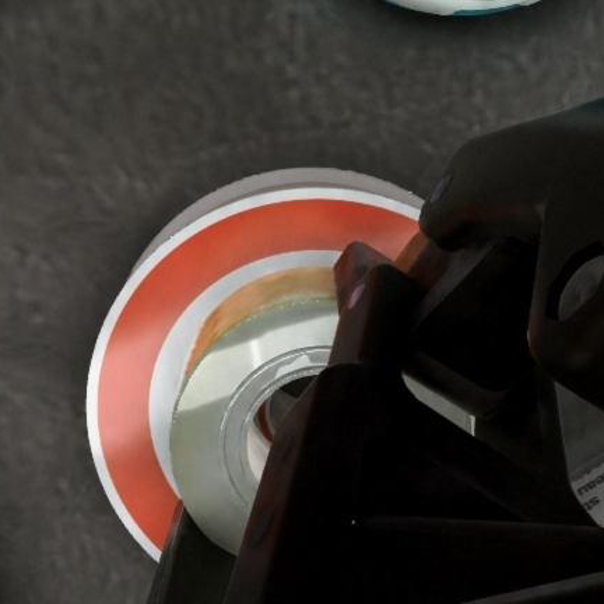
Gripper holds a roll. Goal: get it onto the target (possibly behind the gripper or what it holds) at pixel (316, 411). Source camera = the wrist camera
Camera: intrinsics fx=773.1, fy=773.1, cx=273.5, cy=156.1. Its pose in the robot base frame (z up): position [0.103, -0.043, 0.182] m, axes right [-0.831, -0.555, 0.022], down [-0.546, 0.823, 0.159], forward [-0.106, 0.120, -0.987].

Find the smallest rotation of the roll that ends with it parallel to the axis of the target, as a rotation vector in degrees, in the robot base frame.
[-1, 0, 0]
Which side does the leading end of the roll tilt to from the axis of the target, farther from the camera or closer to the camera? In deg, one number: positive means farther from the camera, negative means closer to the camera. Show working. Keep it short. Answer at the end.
Leading end at [311, 403]
10 mm back along its center line: [315, 428]
If it were straight, that would be at [315, 428]
The difference has a component of 0.5 px closer to the camera
At about 4.99 px/mm, that's 0.5 / 4.99 = 0.1 mm
Its rear end leans asin(0.1 / 10) = 1° that way, so its leading end points farther from the camera
Answer: 1
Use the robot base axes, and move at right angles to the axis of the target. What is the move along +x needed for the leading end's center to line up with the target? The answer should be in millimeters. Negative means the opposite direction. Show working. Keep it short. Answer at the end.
Move right ≈ 0.7 mm, along [-0.74, -0.67, 0.00]
Move farther from the camera ≈ 8.4 mm, along [-0.67, 0.74, 0.00]
x: 0.7 × -0.74 + 8.4 × -0.67 = -6.1 mm
Answer: -6.1
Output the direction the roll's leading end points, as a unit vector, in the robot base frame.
[0.00, 0.01, -1.00]
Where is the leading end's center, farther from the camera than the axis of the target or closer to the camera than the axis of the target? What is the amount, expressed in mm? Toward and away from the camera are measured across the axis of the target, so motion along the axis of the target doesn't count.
8.4 mm closer
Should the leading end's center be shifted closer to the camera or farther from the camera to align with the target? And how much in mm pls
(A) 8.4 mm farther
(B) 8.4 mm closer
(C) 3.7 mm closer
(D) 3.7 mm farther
A
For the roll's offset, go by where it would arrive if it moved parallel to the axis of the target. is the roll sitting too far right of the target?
no
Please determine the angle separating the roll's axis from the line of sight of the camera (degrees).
27
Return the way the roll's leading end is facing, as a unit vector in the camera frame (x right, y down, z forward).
[-0.03, -0.15, 0.99]
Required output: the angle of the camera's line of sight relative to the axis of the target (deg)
28
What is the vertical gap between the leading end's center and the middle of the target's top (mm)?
12.4
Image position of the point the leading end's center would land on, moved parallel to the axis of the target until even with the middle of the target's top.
[307, 376]
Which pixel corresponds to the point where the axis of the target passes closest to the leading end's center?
[321, 441]
